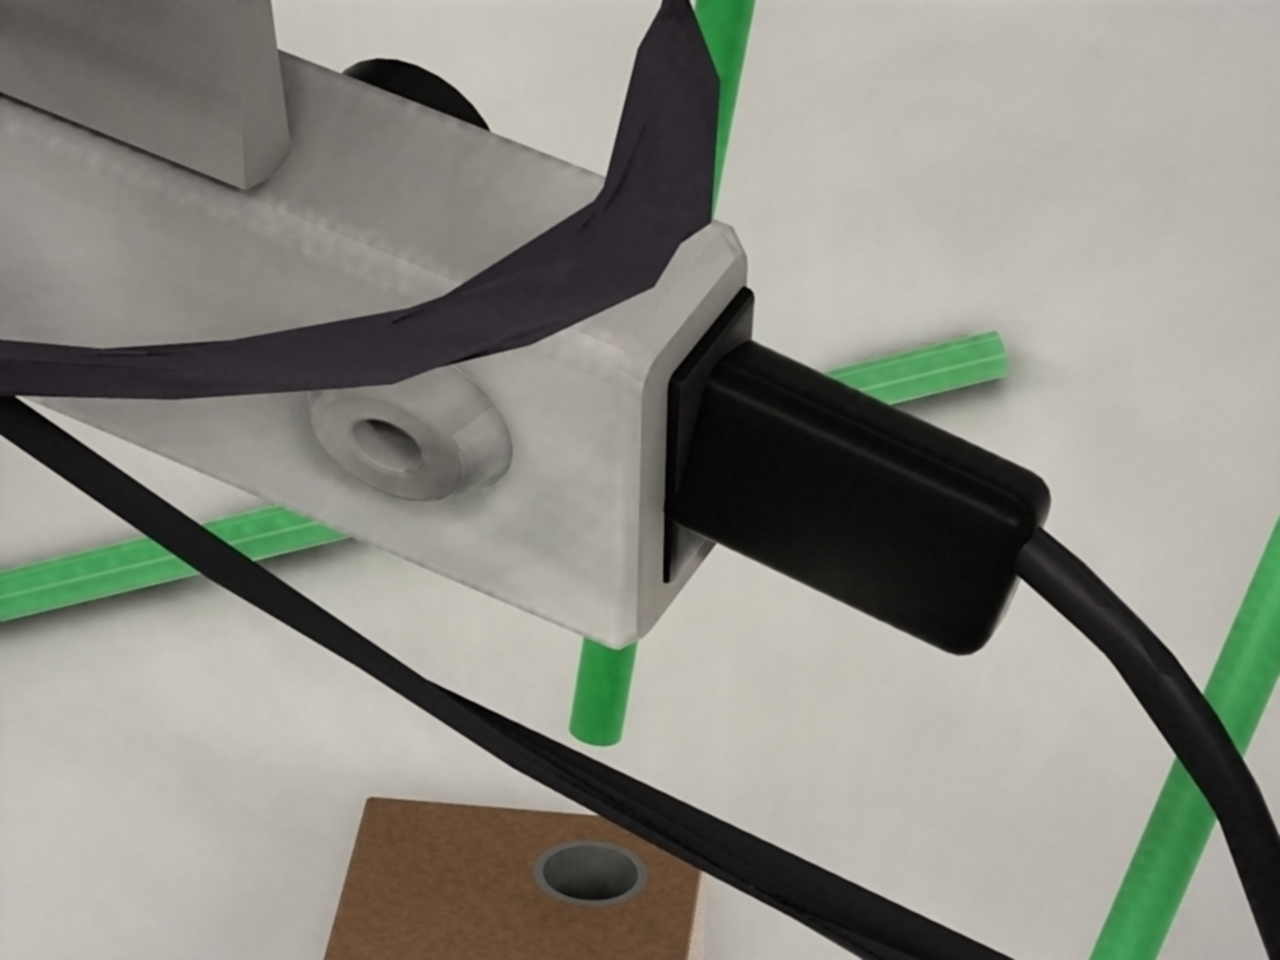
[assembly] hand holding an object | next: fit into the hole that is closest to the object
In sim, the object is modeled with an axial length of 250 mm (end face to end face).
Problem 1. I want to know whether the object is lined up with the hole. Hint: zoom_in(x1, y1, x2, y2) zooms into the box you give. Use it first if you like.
zoom_in(410, 610, 760, 960)
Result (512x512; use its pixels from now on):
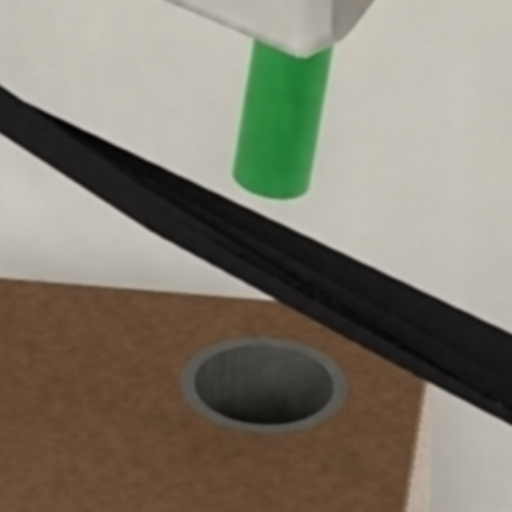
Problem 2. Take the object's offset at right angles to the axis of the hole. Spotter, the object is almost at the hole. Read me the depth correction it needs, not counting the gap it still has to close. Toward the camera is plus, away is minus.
+2 mm
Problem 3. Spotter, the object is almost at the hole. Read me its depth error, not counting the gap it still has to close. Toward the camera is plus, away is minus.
-2 mm
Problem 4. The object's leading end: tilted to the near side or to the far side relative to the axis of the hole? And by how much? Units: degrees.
1 degree to the near side
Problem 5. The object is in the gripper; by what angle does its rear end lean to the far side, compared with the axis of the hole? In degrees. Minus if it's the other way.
1
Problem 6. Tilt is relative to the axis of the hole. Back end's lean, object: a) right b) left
a
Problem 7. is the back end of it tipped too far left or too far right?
right
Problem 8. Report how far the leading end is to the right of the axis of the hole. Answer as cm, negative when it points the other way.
0.0
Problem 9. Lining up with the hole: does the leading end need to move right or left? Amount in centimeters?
0.0 cm
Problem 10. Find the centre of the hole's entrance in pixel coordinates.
(263, 384)
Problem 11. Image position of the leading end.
(271, 177)
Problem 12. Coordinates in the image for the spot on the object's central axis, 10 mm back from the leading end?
(288, 88)
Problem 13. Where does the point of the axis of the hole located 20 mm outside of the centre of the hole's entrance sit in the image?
(269, 211)
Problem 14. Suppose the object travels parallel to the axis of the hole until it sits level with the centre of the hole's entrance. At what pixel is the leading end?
(265, 371)
